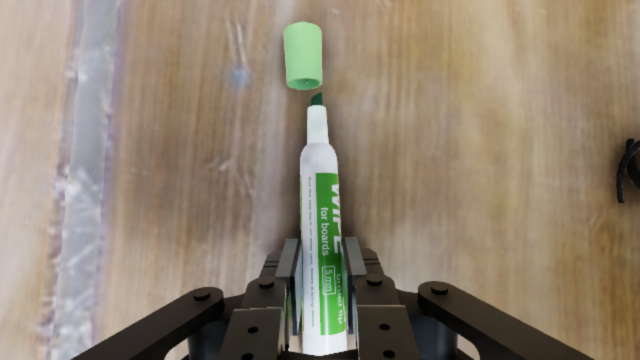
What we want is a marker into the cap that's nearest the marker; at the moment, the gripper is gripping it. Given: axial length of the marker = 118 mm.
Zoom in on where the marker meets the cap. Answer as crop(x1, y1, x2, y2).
crop(260, 60, 380, 180)
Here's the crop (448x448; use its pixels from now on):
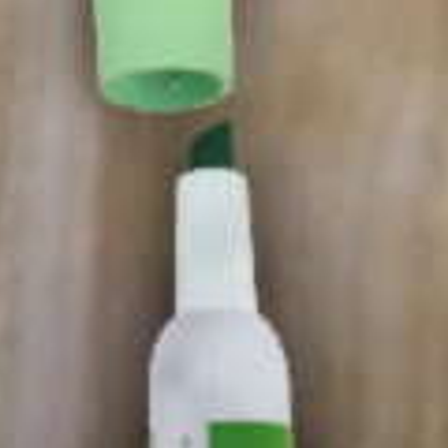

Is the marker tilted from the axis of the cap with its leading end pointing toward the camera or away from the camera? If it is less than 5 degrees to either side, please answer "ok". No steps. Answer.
ok

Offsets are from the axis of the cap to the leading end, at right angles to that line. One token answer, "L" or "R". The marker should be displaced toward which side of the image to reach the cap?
L

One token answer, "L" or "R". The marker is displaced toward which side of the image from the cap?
R

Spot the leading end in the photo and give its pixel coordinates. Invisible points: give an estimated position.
[217, 122]

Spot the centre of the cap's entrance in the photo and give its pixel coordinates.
[167, 89]

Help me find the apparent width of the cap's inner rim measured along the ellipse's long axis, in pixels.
114

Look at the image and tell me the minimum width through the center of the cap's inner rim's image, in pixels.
40

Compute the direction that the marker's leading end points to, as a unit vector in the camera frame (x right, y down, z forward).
[-0.03, -0.99, 0.10]

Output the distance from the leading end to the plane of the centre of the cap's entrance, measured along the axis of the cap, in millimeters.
4.4

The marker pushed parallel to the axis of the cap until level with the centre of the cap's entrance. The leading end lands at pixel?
[215, 85]

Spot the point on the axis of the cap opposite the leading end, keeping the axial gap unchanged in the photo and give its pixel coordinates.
[168, 126]
